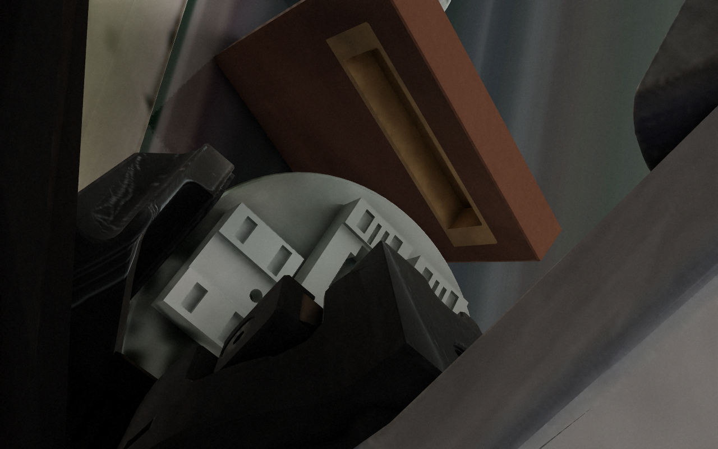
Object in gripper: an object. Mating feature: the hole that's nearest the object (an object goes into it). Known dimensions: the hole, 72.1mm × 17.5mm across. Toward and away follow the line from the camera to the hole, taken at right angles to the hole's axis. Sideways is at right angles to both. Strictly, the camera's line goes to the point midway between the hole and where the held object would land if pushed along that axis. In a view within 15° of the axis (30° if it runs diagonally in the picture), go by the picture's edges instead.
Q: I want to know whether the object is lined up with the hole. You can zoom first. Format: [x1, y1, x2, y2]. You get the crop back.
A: [240, 0, 650, 410]
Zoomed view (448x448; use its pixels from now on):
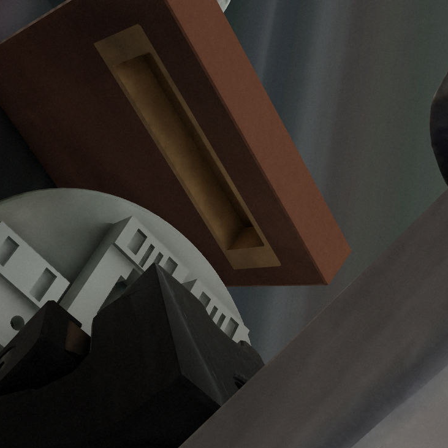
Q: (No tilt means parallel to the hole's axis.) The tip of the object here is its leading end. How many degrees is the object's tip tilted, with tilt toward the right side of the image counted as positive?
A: -9°
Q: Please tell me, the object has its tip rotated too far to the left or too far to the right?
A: Too far to the left.
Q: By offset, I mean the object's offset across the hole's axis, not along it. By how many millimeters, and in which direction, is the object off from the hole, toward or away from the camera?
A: 7.1 mm toward the camera
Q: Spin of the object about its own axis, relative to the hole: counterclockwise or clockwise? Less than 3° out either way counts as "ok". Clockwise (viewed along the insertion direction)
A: Counterclockwise
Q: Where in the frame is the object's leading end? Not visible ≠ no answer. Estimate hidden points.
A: (178, 248)
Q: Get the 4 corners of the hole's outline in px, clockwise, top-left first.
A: (112, 66), (149, 50), (265, 247), (226, 250)
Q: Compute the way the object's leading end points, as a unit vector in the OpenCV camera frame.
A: [0.46, -0.72, 0.52]
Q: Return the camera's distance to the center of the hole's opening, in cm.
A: 22.0 cm
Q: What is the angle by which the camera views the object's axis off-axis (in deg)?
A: 57°
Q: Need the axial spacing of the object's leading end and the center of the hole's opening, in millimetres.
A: 31.8 mm
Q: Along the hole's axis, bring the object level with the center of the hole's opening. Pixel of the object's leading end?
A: (237, 181)
